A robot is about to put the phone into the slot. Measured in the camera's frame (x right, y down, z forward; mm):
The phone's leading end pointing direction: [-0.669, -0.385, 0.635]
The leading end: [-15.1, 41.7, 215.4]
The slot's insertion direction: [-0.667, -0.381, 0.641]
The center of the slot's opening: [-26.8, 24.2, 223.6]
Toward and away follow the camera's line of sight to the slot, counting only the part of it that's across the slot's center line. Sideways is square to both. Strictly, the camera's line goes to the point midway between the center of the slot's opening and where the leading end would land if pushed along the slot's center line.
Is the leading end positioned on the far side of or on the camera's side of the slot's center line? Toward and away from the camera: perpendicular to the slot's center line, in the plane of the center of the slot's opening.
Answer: far side

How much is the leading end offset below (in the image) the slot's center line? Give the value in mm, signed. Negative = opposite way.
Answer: +7.9

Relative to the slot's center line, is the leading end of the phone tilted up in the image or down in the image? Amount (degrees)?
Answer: 0 degrees
